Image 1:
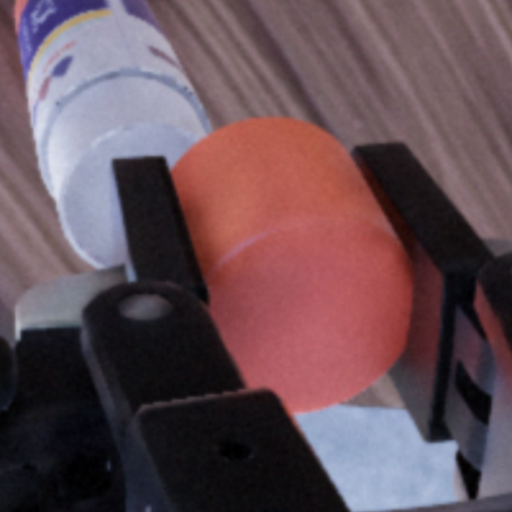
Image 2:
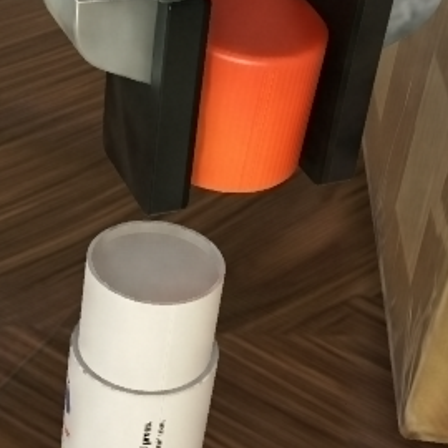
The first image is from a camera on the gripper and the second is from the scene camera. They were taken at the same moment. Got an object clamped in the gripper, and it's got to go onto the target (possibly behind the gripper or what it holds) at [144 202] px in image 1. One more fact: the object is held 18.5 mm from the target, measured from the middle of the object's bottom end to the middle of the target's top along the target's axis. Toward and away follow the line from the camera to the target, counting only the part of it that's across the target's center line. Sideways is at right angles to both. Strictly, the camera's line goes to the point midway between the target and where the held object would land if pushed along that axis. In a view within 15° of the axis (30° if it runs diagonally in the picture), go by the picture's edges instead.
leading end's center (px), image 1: (259, 212)
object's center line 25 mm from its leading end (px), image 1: (305, 321)
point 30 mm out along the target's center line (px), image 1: (179, 304)
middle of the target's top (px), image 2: (156, 260)
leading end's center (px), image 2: (221, 144)
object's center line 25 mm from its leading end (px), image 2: (247, 16)
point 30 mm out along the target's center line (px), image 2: (177, 109)
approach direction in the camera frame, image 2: [-0.17, 0.81, 0.57]
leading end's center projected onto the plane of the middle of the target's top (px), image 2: (207, 231)
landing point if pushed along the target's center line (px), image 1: (230, 157)
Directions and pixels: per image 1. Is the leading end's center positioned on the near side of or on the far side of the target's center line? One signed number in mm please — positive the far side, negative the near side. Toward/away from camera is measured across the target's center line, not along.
-0.9
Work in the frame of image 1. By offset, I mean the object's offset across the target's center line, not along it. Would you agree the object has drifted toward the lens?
Yes
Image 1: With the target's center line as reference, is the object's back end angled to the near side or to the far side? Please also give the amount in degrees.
far side, 4.0°
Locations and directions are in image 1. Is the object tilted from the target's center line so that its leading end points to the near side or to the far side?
near side
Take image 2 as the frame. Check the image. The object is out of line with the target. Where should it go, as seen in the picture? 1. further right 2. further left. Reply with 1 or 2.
2
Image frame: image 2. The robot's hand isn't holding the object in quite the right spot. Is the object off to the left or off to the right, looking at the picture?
It's off to the right.
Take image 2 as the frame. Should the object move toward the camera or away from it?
toward
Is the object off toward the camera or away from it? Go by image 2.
away
